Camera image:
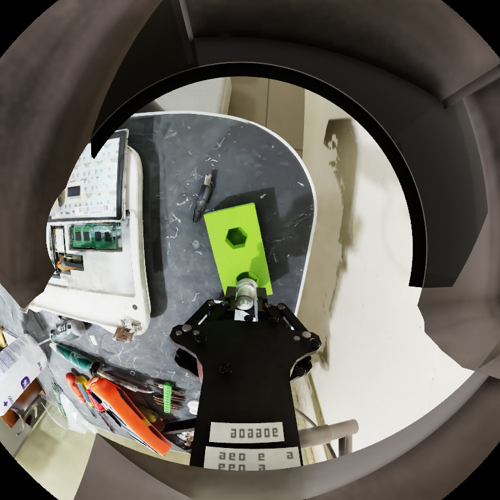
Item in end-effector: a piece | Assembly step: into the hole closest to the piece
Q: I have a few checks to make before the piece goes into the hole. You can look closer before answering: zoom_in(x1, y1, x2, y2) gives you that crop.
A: zoom_in(190, 240, 290, 340)
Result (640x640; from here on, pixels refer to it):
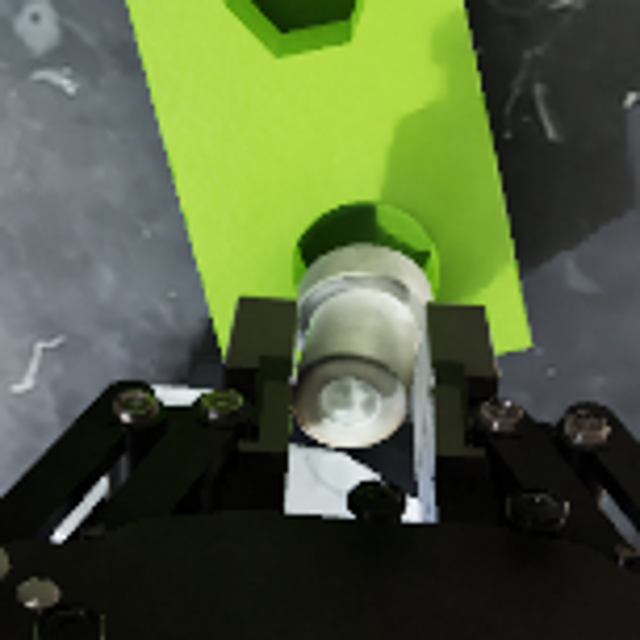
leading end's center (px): [364, 301]
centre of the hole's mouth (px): [366, 273]
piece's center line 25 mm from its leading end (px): [364, 406]
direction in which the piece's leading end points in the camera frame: [-0.01, -0.41, 0.91]
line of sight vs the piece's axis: 34°
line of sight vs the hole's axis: 23°
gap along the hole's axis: 6.9 mm
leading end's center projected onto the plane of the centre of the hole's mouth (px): [364, 283]

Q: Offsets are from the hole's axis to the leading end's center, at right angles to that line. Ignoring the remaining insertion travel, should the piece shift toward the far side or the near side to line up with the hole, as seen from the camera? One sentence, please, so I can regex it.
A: It should shift toward the near side.

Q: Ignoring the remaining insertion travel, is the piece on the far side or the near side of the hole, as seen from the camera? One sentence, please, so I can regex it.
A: It is on the far side.

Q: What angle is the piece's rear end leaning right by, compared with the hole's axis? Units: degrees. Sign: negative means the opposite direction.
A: -1

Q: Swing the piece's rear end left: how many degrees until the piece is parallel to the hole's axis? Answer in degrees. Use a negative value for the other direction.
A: -1

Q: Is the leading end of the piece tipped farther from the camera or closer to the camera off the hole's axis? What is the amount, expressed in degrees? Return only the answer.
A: closer, 10°
